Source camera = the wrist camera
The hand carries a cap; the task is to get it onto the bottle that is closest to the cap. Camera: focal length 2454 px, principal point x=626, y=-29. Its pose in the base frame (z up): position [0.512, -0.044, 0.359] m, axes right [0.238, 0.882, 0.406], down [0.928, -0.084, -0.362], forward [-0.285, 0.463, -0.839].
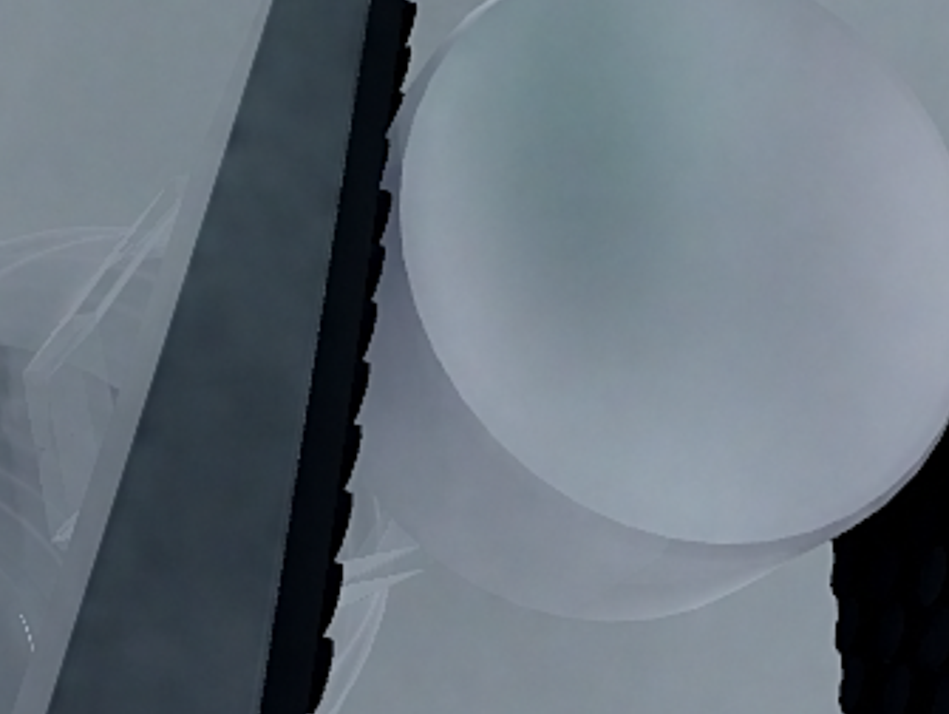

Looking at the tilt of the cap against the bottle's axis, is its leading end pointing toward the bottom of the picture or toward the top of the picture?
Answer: Down

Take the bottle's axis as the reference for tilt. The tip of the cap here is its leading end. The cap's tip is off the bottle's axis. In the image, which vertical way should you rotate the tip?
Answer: Up

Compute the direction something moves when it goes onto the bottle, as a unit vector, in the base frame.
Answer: [0.00, 0.00, -1.00]

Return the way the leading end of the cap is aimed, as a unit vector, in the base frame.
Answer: [0.07, 0.05, -1.00]

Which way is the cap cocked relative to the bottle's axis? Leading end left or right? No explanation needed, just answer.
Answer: Right

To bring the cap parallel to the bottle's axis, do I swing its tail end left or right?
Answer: Right

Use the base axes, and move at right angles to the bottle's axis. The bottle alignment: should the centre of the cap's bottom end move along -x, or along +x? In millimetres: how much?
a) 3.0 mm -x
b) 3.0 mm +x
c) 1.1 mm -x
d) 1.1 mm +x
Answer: a

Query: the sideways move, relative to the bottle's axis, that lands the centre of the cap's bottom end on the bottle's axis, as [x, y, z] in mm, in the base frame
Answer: [-3.0, -12.9, 0.0]

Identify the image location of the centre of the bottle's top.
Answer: x=299, y=371

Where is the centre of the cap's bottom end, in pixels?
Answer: x=583, y=337

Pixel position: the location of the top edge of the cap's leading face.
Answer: x=580, y=78

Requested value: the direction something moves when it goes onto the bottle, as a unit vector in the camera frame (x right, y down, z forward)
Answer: [-0.41, 0.36, 0.84]

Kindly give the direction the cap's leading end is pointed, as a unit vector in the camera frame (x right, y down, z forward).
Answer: [-0.34, 0.42, 0.84]

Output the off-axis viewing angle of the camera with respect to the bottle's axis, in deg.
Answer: 21°

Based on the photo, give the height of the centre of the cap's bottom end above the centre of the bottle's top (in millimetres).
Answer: 12.7 mm

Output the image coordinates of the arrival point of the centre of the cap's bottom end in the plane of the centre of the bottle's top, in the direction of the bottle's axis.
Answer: x=503, y=385

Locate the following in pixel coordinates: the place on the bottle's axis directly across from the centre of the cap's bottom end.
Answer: x=366, y=320
